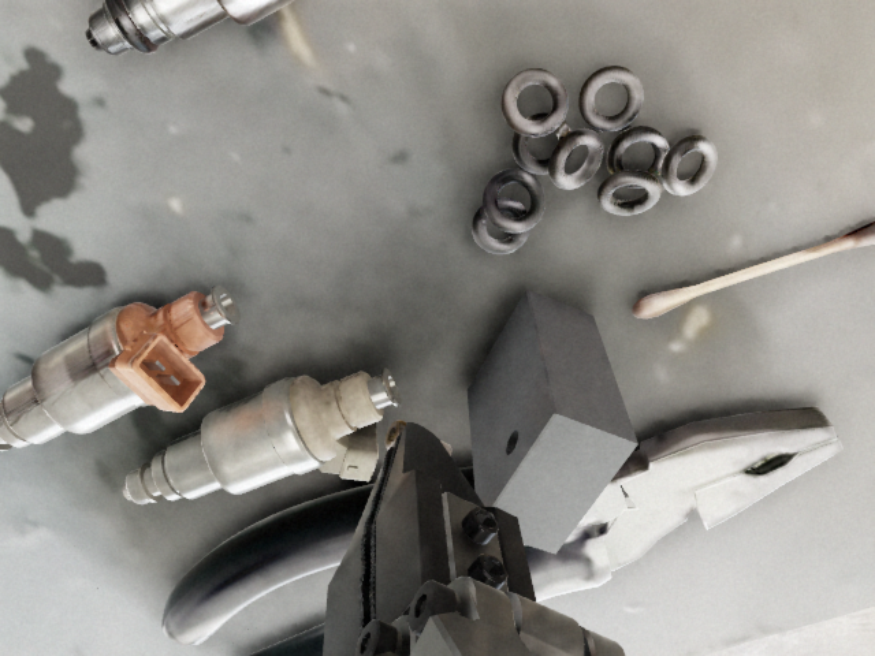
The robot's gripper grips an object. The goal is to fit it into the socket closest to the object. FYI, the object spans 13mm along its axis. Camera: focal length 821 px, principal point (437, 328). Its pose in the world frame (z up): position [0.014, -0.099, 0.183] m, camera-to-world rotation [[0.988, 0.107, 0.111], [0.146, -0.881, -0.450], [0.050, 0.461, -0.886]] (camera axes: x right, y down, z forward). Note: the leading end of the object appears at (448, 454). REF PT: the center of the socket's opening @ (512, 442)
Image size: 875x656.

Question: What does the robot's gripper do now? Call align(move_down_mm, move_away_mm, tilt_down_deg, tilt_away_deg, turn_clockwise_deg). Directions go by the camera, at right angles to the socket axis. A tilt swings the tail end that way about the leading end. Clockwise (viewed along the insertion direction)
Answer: align(-6.8, 6.1, 1, 10, 0)

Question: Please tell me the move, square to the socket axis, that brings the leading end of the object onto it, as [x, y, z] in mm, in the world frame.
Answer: [0.7, 2.5, -8.7]

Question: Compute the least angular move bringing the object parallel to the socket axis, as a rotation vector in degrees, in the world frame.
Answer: [-2, -8, 6]

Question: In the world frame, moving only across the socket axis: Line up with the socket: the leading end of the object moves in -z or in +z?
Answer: -z

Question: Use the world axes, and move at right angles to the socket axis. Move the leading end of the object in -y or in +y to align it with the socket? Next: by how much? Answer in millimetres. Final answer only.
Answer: +y, 3 mm

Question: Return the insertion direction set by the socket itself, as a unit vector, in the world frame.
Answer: [0.96, -0.28, 0.00]
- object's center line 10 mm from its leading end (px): (406, 439)
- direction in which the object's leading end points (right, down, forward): [0.84, 0.36, 0.40]
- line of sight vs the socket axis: 69°
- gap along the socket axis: 15 mm
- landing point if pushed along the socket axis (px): (512, 476)
